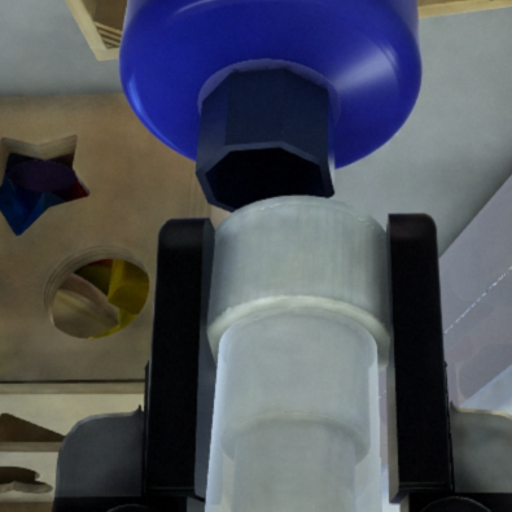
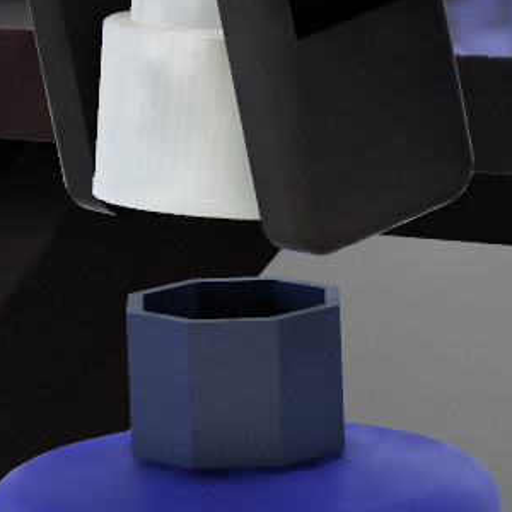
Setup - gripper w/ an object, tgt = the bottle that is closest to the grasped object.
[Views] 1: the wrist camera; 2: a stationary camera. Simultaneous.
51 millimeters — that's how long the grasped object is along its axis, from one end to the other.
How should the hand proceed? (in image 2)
Swing the object's rear end 5° to the left and 4° toward the viewer, pivoting on its leading end. Move the object 6.3 mm away from the viewer. Then slide it straight on.
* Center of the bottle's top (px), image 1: (266, 183)
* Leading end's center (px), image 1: (300, 253)
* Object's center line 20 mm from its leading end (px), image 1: (297, 369)
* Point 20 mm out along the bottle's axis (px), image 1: (261, 296)
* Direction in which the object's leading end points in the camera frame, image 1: [0.02, -0.78, 0.62]
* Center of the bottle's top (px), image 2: (234, 299)
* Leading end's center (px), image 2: (237, 201)
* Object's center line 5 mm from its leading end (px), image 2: (240, 149)
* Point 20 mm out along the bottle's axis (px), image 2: (227, 96)
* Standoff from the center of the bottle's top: 10.8 mm
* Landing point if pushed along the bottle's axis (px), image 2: (241, 312)
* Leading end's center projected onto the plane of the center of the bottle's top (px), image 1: (301, 195)
